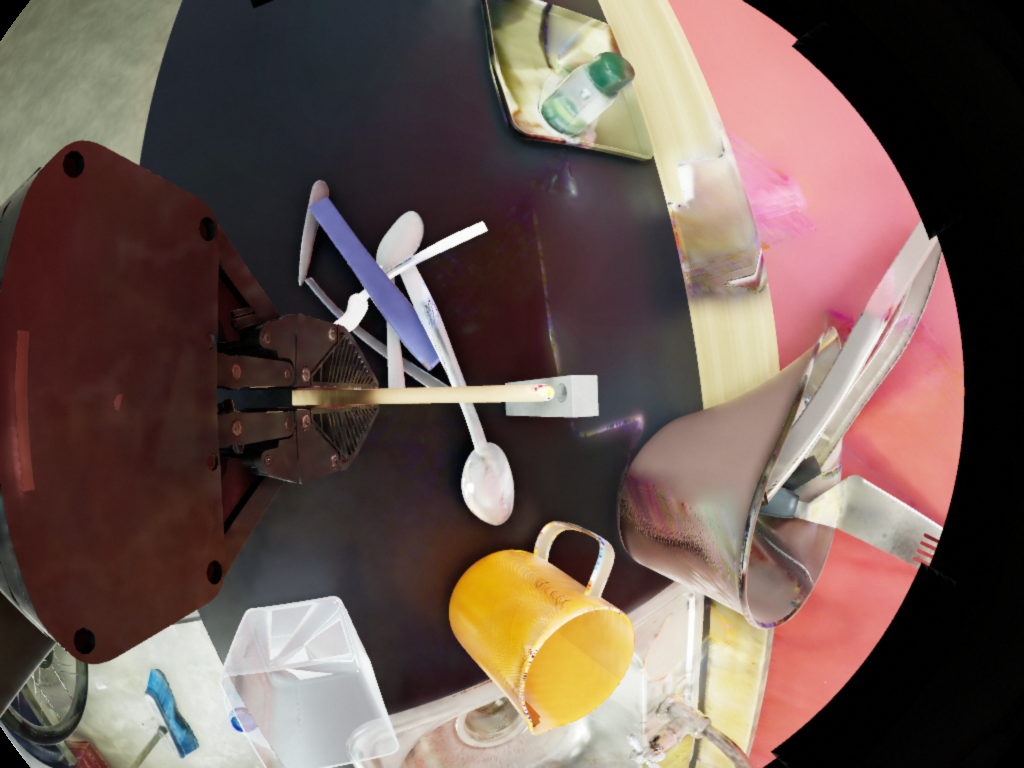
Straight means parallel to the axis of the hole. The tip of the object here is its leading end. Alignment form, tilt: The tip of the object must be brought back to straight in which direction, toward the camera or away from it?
The tip must be brought back 3° away from the camera.
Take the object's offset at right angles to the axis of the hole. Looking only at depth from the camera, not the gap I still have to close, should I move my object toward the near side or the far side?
Toward the near side.
